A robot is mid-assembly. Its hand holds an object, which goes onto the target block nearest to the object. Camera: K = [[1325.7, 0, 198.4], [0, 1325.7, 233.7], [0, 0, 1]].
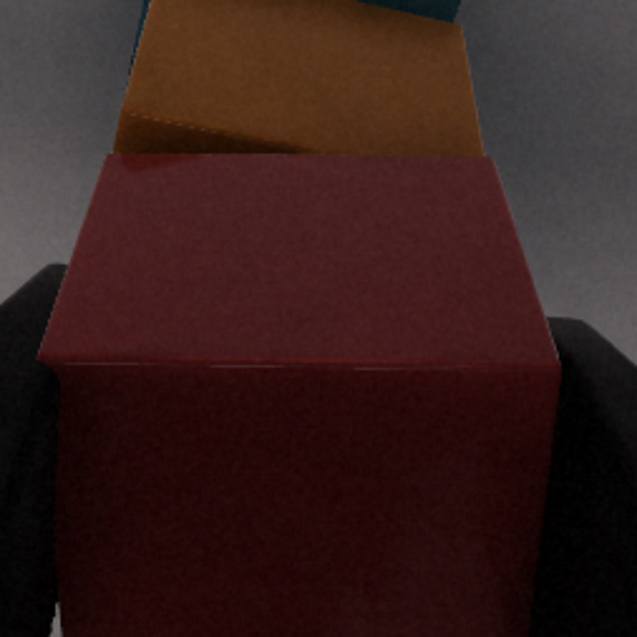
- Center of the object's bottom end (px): (294, 319)
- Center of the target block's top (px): (264, 295)
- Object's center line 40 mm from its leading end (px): (290, 564)
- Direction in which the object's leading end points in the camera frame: [0.07, -0.45, 0.89]
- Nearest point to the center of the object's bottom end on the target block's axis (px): (262, 321)
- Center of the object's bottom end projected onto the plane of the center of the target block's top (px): (295, 293)
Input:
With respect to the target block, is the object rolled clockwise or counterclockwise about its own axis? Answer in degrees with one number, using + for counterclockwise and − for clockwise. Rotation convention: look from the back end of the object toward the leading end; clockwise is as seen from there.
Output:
14
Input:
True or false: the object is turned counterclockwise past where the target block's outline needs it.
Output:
True
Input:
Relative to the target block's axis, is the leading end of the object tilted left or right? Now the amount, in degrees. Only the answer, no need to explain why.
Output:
0°
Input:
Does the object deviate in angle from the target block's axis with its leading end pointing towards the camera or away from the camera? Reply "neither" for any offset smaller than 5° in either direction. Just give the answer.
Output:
Away
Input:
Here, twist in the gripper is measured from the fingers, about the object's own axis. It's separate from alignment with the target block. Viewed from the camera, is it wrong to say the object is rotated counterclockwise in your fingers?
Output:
No
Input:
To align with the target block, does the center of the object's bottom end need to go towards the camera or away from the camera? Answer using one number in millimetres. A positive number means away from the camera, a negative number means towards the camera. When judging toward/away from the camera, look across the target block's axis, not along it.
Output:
1
